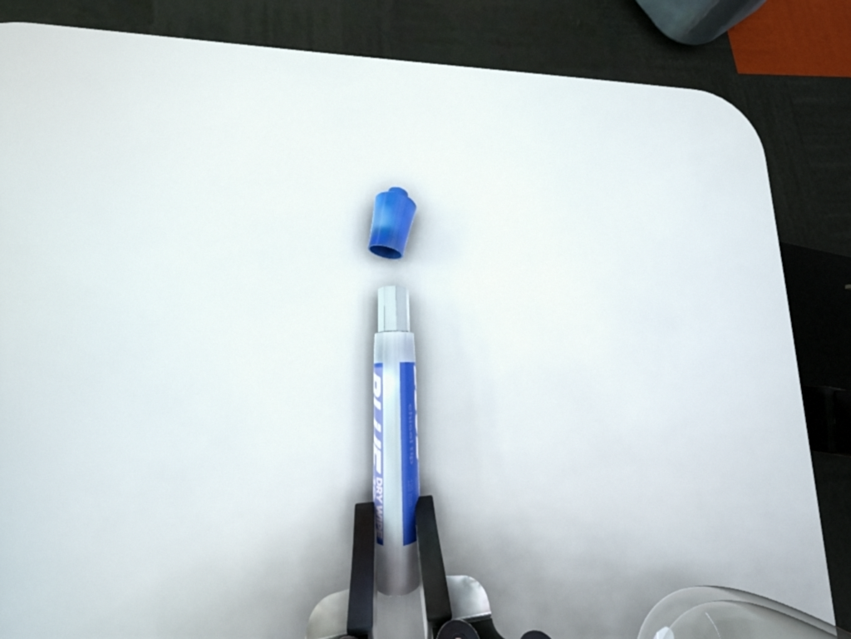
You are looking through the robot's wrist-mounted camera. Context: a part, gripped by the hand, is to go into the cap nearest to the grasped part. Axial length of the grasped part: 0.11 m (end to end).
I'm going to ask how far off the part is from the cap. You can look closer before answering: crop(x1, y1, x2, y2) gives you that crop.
crop(280, 170, 500, 390)
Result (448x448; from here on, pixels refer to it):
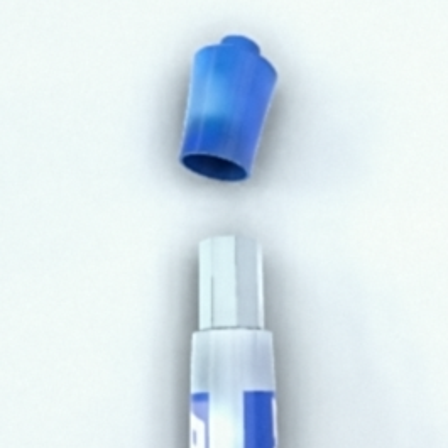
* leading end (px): (230, 243)
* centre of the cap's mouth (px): (214, 167)
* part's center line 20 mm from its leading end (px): (232, 339)
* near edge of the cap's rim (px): (216, 155)
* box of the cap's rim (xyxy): [182, 153, 247, 180]
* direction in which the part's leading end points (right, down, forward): [-0.03, -0.99, 0.16]
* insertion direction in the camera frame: [0.18, -0.97, 0.17]
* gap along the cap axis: 16.3 mm
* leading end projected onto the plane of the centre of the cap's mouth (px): (246, 170)
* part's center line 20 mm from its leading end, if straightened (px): (211, 337)

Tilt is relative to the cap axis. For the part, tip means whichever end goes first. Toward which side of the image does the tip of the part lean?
Left

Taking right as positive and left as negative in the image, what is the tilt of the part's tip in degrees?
-12°

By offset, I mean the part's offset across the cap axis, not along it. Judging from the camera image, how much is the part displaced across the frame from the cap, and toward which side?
6.6 mm toward the right

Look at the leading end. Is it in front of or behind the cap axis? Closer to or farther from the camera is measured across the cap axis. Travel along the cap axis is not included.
in front
